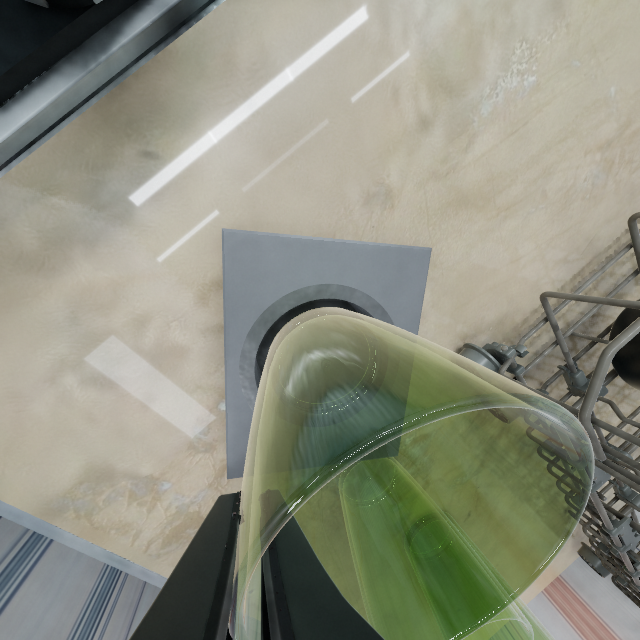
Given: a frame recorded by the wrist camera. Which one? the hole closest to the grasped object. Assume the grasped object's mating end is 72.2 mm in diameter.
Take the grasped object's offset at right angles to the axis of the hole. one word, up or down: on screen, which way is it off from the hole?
up
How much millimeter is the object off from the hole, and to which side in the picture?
1.7 mm to the left
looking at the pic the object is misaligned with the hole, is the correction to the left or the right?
to the right
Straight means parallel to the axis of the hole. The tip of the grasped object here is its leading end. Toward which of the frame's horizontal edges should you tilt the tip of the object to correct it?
Toward the bottom edge
